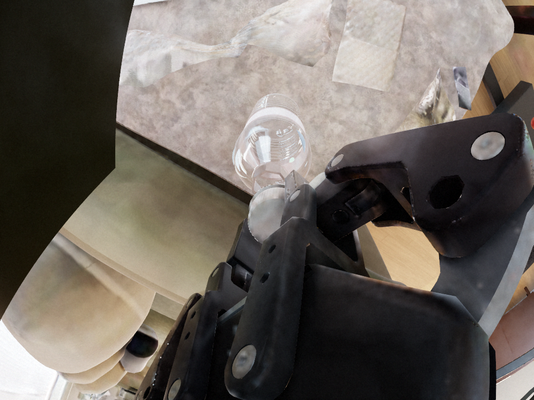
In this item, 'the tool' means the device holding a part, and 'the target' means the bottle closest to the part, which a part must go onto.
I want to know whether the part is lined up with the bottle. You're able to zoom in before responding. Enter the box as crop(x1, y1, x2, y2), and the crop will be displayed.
crop(230, 160, 340, 270)
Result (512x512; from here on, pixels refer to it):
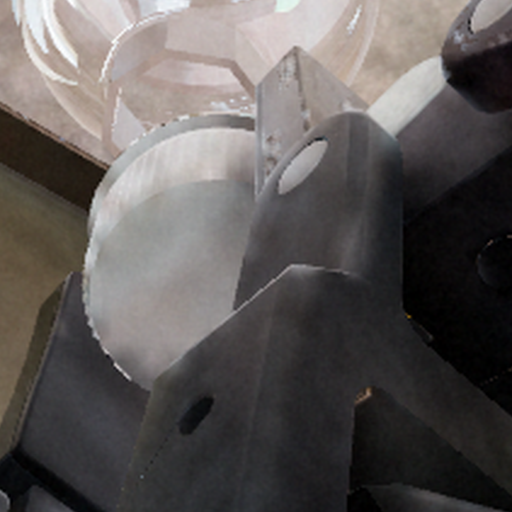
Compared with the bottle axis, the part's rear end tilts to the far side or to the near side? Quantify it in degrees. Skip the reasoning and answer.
near side, 12°
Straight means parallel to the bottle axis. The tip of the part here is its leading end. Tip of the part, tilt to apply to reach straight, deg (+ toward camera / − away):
12°
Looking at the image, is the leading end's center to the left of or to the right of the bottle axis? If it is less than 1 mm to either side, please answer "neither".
right
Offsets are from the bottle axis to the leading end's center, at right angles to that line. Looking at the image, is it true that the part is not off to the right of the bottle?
No
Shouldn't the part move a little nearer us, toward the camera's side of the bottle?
No
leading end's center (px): (221, 237)
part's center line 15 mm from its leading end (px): (219, 298)
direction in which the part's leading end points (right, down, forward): [0.05, -0.37, 0.93]
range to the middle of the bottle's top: 15.8 cm
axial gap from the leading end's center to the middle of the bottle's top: 30.7 mm
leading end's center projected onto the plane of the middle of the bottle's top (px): (226, 105)
